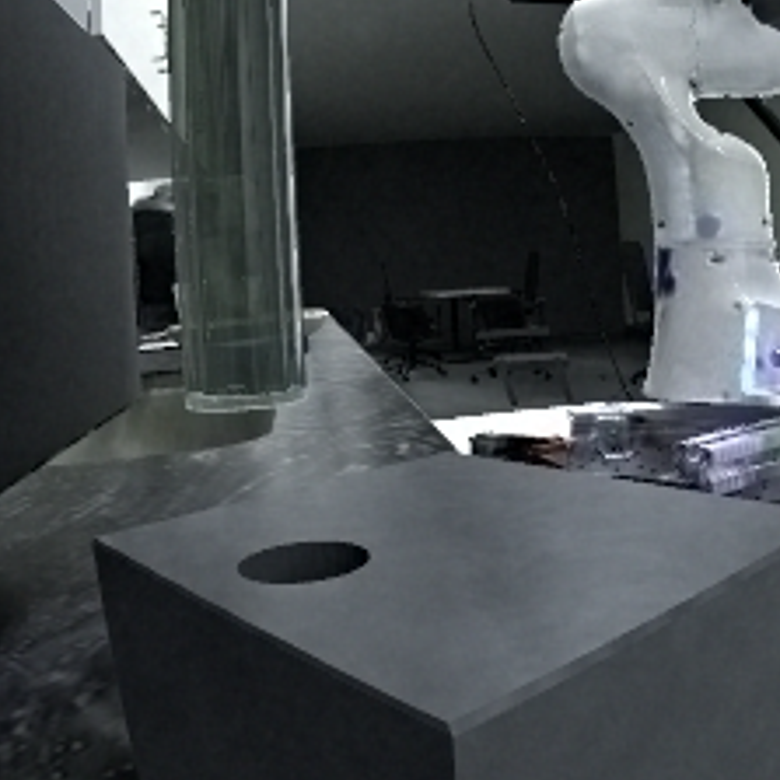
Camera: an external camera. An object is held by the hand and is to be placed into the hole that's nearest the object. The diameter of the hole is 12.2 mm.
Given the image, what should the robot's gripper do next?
Move the object 3.3 mm to the right and 7.3 mm away from the viewer. Then slide it straight in.
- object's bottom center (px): [246, 402]
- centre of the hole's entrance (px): [303, 561]
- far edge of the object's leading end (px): [247, 395]
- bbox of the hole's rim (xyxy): [236, 541, 370, 584]
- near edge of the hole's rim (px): [307, 582]
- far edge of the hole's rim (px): [299, 542]
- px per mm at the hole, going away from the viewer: 3.3
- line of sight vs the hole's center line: 72 degrees
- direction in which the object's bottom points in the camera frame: [0.05, 0.98, 0.20]
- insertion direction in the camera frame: [0.08, 0.97, 0.21]
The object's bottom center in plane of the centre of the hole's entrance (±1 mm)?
no
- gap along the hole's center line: 15.9 mm
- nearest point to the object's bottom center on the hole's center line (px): [285, 387]
